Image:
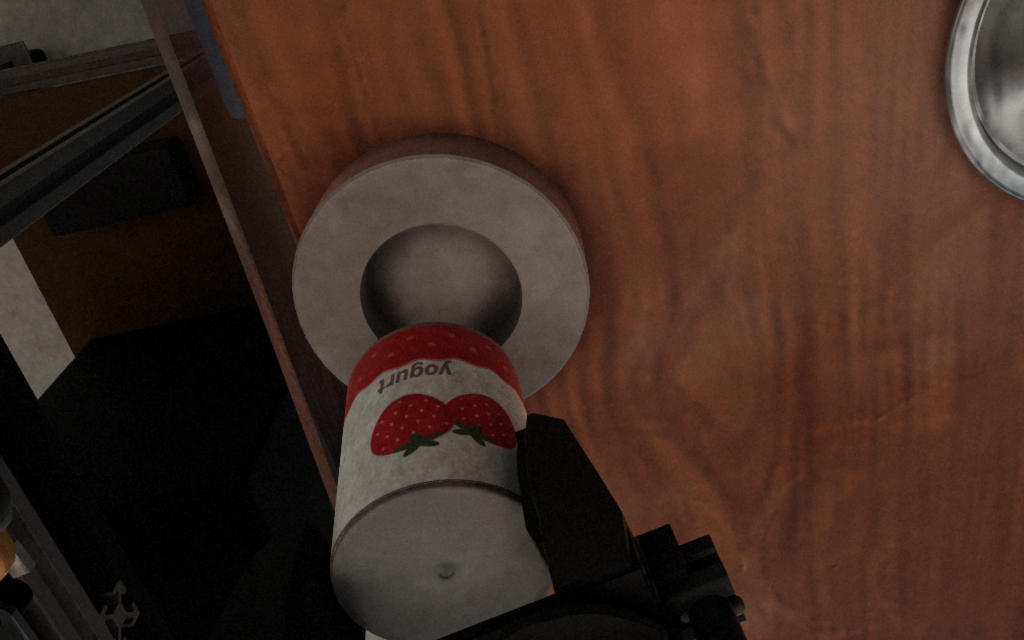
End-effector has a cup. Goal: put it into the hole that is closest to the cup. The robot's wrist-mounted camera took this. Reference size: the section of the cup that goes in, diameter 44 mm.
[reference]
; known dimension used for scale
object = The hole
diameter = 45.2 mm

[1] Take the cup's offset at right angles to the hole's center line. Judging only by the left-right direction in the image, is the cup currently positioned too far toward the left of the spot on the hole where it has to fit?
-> No
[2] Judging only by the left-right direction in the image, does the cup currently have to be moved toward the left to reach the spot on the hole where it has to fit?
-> Yes
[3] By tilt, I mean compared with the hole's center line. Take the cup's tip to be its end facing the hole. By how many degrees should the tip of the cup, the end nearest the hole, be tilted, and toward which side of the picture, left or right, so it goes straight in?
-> 7° to the right
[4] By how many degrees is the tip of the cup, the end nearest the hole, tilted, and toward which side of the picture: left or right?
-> 7° to the left
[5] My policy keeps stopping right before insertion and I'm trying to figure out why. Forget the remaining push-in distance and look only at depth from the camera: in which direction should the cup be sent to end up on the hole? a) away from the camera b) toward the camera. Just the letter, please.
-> b
